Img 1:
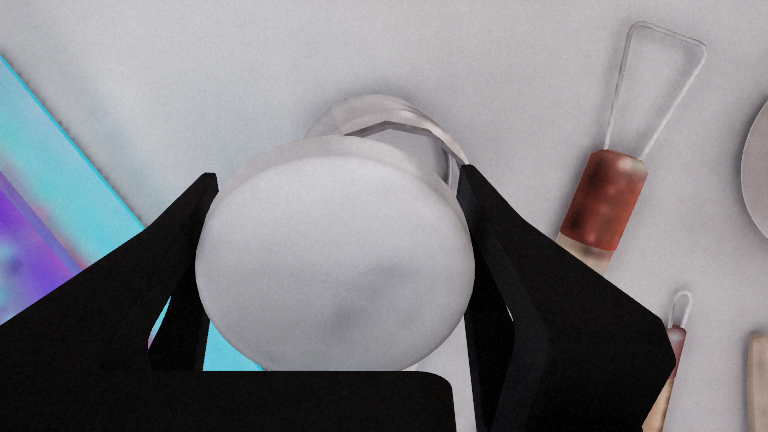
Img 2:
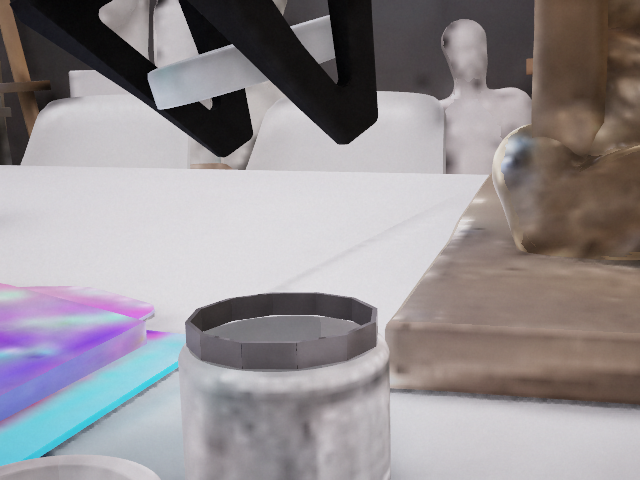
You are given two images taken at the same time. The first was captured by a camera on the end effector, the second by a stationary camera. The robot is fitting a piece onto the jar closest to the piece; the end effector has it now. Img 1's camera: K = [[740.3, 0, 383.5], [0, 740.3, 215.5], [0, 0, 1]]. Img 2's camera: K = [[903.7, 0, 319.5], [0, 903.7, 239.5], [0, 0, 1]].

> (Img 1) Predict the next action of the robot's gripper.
Swing the piece's rear end 10° right and 12° toward the camera, pivoting on its leading end. Move the piece 18.3 mm right and 16.8 mm away from the camera. Then guide it straight on.
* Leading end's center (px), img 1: [337, 255]
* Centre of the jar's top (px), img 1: [392, 209]
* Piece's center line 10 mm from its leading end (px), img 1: [336, 282]
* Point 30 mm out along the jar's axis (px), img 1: [408, 239]
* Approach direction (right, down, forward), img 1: [-0.14, -0.30, 0.94]
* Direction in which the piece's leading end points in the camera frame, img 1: [-0.03, -0.53, 0.85]
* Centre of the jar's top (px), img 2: [282, 314]
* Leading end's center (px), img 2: [256, 77]
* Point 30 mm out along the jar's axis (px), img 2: [278, 209]
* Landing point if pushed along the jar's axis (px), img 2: [265, 294]
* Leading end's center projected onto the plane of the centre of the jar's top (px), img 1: [320, 182]
